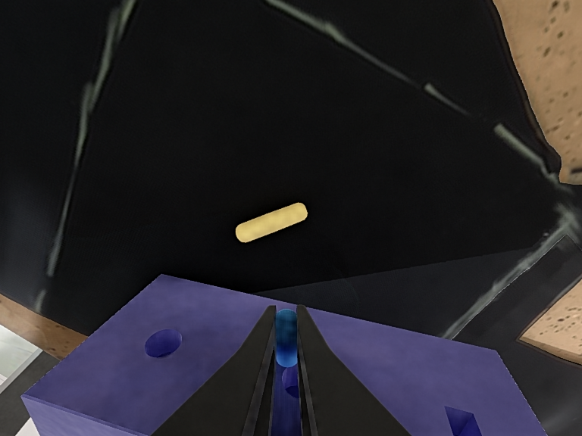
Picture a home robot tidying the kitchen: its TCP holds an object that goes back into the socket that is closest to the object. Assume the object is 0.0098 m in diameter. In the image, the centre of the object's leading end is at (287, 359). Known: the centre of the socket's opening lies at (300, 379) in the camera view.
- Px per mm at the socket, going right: 2.5
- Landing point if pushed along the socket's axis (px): (287, 363)
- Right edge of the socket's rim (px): (319, 383)
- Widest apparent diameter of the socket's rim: 39 px
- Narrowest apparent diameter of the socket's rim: 34 px
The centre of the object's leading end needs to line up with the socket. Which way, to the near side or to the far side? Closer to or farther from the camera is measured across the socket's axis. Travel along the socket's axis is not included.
Near side
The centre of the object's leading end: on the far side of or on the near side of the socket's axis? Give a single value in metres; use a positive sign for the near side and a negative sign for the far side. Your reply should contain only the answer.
-0.006
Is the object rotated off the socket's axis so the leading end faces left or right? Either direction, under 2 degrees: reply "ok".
Right
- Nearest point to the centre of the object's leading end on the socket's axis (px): (301, 375)
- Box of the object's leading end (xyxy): [276, 349, 299, 369]
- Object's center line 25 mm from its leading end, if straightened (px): (294, 314)
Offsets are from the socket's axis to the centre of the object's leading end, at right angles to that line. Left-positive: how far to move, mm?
-7 mm
